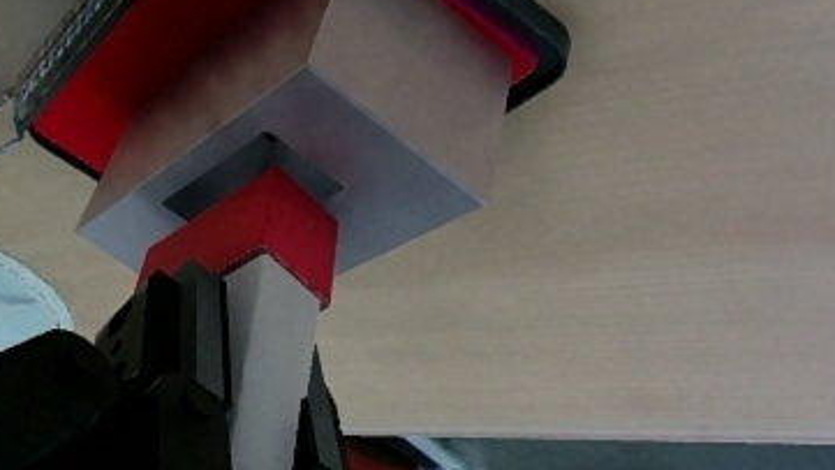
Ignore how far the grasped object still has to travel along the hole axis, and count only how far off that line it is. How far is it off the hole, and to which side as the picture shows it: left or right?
1 mm to the right
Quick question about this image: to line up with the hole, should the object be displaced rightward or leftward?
It should be displaced leftward.
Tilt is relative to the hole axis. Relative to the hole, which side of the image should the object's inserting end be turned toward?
Right
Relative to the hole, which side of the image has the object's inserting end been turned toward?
Left
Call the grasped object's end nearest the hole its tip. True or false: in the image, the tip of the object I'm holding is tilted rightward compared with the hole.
False
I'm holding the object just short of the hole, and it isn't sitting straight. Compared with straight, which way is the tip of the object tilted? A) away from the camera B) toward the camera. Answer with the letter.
A
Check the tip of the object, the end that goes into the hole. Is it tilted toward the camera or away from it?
Away from it
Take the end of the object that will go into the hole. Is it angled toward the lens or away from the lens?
Away from the lens
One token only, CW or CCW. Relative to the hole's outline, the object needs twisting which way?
CCW
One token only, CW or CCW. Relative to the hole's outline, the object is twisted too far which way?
CW
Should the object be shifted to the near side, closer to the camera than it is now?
Yes
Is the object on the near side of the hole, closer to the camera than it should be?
No
